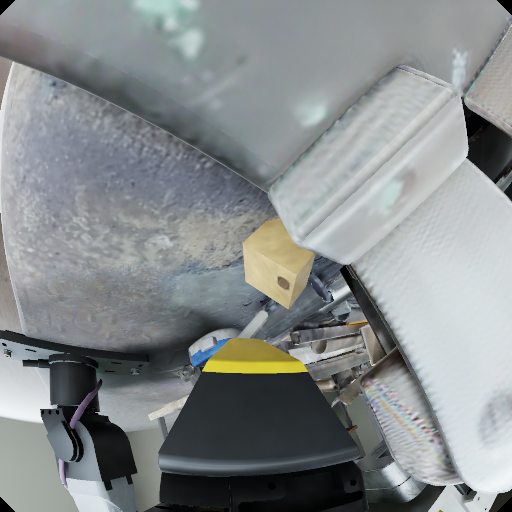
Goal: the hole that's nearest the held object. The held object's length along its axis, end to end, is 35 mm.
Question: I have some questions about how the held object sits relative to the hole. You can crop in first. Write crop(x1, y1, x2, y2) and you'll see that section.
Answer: crop(220, 260, 320, 360)
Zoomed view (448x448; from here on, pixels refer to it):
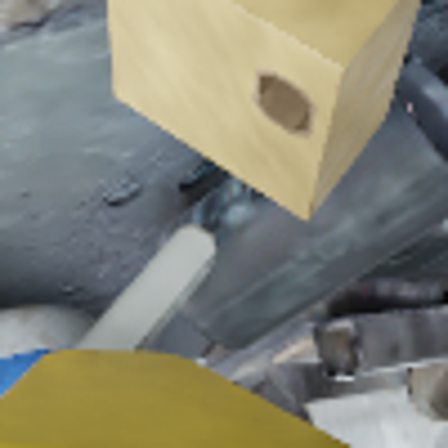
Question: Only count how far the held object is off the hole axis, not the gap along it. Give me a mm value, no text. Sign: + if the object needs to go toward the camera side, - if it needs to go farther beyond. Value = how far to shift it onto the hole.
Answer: -5
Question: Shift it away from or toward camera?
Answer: Away
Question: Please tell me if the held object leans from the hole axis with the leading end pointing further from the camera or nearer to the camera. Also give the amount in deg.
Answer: 17° further
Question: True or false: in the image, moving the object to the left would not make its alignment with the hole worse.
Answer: True
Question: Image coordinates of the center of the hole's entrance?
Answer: (283, 104)
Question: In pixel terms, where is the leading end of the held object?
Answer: (201, 241)
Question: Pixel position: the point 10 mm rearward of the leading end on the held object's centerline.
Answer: (158, 293)
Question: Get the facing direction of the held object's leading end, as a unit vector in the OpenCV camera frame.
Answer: [0.53, -0.46, 0.71]
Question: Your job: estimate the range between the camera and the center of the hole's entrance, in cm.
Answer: 15.0 cm
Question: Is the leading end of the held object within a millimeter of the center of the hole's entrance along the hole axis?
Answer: no
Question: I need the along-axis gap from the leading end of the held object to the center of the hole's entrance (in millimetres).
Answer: 25
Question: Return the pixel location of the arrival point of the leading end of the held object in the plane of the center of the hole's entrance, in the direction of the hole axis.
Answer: (313, 104)
